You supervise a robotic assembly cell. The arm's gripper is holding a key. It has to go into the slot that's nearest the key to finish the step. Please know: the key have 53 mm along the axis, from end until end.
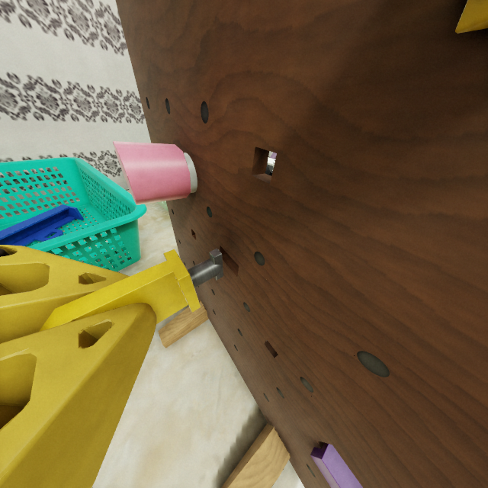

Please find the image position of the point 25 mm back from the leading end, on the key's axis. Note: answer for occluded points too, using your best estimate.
(161, 294)
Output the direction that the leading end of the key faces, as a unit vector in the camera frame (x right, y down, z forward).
[0.79, -0.39, 0.48]
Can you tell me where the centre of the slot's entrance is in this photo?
(228, 260)
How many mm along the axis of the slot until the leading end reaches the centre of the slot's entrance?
9.3 mm
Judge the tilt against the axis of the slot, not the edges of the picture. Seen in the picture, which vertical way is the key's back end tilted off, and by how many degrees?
Down, 2°
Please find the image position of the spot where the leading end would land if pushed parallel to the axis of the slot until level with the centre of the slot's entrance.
(237, 255)
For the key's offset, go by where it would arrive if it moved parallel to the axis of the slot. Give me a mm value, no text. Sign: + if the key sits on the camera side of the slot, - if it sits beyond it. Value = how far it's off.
12.5
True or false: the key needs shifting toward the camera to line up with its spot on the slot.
False
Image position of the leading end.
(220, 263)
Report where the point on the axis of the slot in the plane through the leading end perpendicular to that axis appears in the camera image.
(213, 267)
